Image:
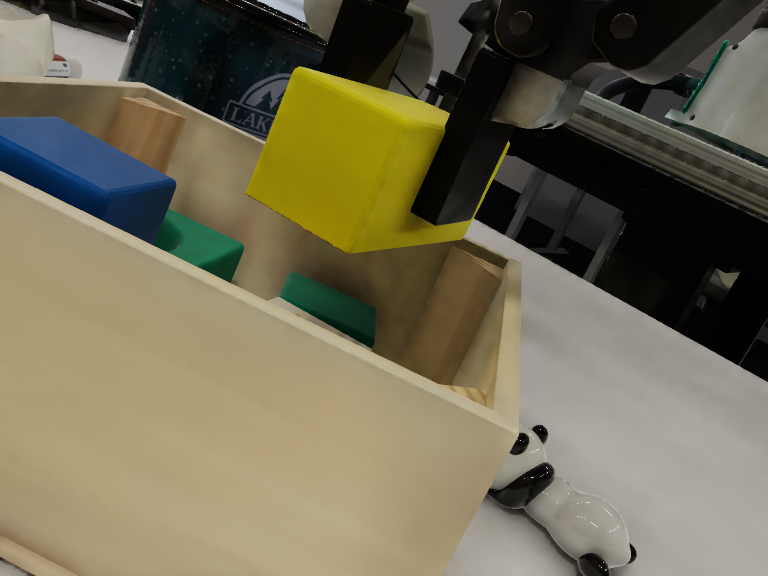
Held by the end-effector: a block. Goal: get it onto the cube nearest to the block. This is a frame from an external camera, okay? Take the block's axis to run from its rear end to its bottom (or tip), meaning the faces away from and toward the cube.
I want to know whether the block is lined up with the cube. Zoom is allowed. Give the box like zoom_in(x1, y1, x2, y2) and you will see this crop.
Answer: zoom_in(190, 10, 580, 400)
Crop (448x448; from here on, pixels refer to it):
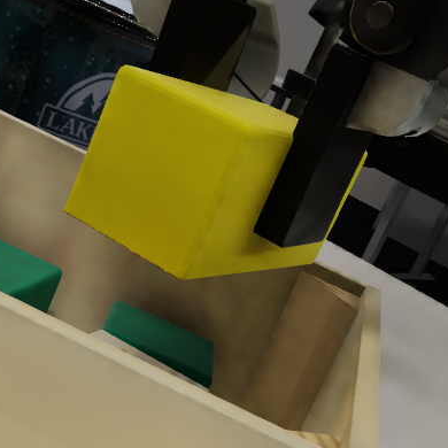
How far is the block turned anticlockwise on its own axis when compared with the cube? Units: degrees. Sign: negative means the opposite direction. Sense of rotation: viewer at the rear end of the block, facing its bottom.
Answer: -9
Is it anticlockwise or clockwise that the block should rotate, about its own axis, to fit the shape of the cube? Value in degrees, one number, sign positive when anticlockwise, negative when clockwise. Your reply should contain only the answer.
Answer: 9
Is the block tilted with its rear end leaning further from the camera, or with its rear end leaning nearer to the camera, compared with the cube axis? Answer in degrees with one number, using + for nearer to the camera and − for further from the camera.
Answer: 2
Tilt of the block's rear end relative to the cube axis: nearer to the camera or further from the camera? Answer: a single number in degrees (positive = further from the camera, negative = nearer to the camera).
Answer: -2
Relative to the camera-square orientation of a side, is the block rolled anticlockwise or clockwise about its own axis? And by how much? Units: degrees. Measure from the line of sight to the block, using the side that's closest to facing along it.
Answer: 26 degrees clockwise
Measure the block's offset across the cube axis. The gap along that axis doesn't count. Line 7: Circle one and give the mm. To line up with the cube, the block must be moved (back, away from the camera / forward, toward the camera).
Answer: Forward, toward the camera, 2.5 mm
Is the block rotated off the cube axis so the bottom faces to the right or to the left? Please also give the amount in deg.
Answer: 1 degree right
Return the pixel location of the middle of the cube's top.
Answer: (129, 372)
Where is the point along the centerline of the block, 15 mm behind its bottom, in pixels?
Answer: (228, 173)
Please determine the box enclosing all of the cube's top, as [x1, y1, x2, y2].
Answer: [33, 327, 214, 426]
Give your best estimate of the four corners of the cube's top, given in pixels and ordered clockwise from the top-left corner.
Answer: (33, 351), (101, 327), (214, 390), (163, 426)
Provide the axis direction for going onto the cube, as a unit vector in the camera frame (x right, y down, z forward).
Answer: [-0.40, 0.87, 0.27]
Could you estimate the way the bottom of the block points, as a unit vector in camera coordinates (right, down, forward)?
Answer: [-0.38, 0.87, 0.31]
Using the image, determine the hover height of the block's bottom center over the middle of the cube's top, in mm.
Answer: 32.0
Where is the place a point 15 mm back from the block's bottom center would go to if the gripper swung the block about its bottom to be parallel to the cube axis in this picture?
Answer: (230, 173)
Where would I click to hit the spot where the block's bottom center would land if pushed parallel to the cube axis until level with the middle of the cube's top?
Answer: (142, 373)
